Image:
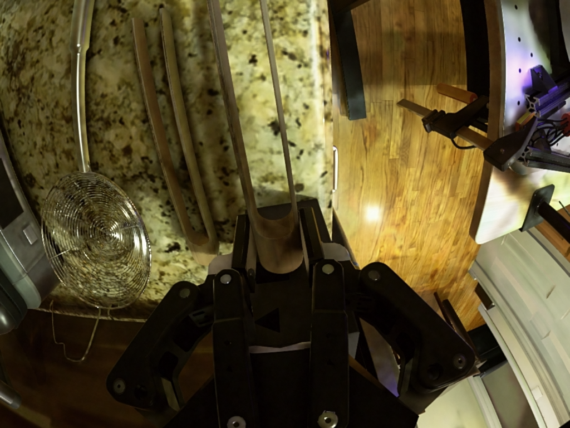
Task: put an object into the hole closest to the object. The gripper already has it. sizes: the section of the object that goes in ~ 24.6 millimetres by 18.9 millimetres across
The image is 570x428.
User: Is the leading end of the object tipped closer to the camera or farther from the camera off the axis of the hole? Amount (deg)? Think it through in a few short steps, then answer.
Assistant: Leading end at [283, 263]
50 mm back along its center line: [270, 191]
If it were straight, that would be at [269, 192]
The difference has a component of 1.2 px farther from the camera
At about 0.93 px/mm, that's 1.2 / 0.93 = 1.3 mm
Its rear end leans asin(1.3 / 50) = 1° that way, so its leading end points closer to the camera
Answer: 1 deg closer

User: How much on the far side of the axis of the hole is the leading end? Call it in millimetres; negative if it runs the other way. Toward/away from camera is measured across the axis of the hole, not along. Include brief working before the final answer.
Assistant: Leading end at [283, 263], hole at [268, 271]
Gap along the axis ≈ 7.7 mm
Pushed straight in, it lands at [285, 271]
Its miss has a component of 4.3 px closer to the camera
Scale that way ≈ 1.11 px/mm
Offset = 4.3 / 1.11 = 3.9 mm
Answer: -3.9

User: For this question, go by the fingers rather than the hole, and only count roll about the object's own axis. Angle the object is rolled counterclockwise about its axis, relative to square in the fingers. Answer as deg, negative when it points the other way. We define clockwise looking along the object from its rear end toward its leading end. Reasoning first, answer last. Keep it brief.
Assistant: Across its leading end, its midline runs from [274, 264] to [292, 262]
Square in the fingers, that would run from [274, 264] to [293, 262]
So it's rolled about 1° counterclockwise
Answer: 1

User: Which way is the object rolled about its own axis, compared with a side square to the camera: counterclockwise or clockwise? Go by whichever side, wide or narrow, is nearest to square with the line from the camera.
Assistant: clockwise
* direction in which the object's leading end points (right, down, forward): [0.13, 0.84, 0.53]
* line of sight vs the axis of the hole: 45 deg
